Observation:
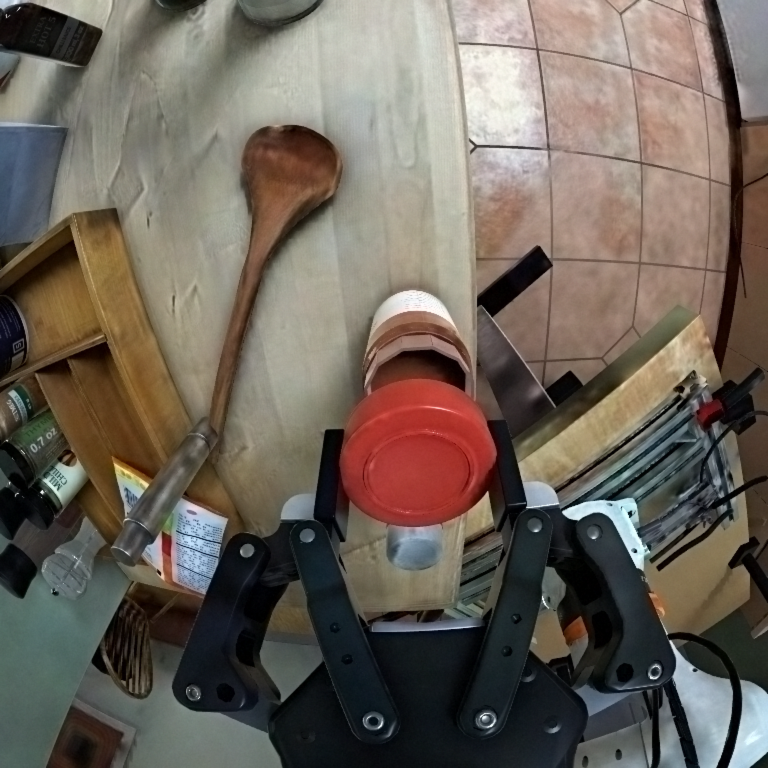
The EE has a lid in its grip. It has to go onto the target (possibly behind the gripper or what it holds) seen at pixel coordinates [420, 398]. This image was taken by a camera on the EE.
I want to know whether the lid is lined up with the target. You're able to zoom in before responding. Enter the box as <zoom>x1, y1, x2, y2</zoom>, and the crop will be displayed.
<zoom>250, 250, 510, 510</zoom>
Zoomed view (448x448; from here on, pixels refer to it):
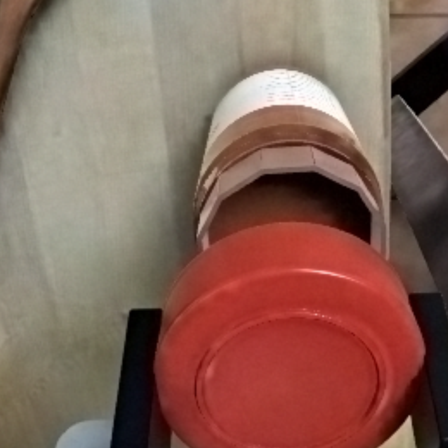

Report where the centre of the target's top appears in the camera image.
(293,255)

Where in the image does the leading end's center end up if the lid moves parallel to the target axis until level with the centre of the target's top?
(281,271)

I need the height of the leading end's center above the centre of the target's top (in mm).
28.0 mm

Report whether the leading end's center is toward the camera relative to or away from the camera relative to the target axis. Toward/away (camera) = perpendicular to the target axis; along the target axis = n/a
away

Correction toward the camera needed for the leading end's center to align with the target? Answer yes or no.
yes

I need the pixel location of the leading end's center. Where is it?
(286,334)

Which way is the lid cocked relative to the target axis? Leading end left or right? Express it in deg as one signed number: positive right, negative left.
-0.8

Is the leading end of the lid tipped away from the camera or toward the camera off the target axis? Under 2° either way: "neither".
neither

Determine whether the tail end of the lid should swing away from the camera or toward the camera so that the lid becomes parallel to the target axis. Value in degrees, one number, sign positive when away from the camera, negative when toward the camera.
-0.5

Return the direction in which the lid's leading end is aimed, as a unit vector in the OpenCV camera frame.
[0.02, -0.45, 0.89]

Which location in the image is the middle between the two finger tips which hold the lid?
(285,315)
